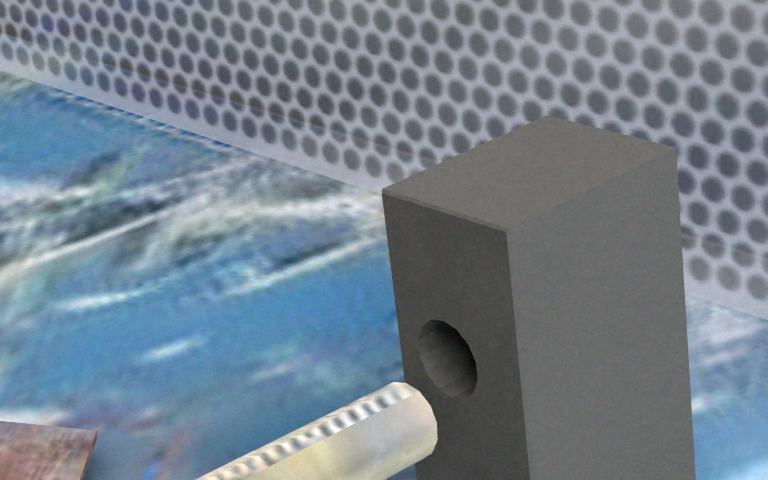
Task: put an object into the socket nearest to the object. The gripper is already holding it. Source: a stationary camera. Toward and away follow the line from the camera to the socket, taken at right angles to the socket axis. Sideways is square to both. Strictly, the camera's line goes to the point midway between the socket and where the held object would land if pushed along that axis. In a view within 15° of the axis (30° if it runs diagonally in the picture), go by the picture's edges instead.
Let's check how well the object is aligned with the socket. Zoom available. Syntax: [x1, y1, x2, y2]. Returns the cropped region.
[270, 140, 610, 480]
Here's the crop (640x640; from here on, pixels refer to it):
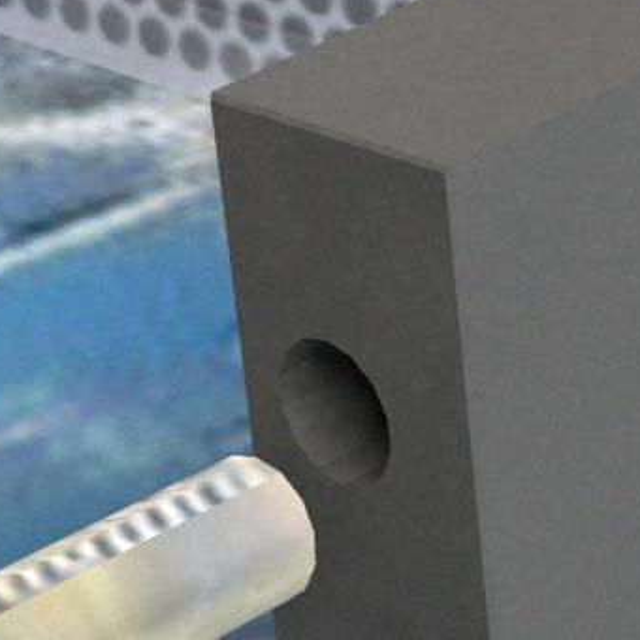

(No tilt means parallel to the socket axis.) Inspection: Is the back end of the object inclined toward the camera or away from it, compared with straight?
The back end is inclined 9° toward the camera.

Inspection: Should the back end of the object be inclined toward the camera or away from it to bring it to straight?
The back end should be inclined 9° away from the camera.

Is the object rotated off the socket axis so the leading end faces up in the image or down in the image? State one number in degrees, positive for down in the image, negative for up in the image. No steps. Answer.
1
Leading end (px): (260, 528)
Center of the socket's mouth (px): (333, 413)
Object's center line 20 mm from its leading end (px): (145, 587)
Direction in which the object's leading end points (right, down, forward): [0.66, -0.27, 0.70]
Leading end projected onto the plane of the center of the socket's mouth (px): (353, 477)
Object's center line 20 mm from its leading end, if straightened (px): (132, 597)
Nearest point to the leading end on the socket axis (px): (240, 462)
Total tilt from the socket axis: 9°
